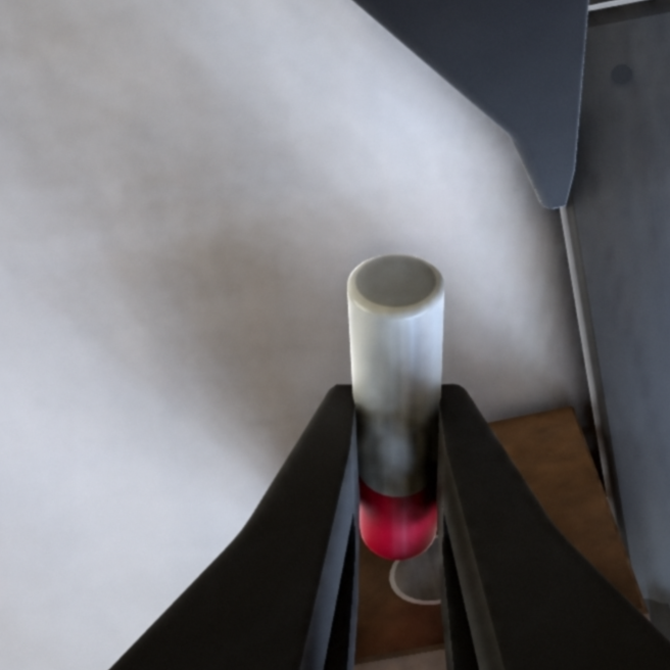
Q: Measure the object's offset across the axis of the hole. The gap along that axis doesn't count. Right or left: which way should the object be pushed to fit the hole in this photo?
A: It should be pushed to the right.
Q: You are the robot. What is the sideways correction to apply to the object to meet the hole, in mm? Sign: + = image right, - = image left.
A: +4.1 mm
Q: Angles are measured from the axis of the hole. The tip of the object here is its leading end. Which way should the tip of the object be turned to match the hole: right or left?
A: Right
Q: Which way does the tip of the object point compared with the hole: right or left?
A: Left
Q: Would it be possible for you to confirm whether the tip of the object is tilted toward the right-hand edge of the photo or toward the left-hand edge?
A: It is tilted toward the left-hand edge.
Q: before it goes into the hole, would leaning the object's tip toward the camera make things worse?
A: no
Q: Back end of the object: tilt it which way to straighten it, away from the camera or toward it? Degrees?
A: Away from the camera, 23°
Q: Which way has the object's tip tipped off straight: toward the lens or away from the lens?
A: Away from the lens, by 23°.
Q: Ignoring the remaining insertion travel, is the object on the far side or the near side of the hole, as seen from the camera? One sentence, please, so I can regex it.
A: It is on the far side.
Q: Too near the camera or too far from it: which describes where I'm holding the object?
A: Too far from it.
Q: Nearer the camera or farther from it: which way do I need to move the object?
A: Nearer the camera.
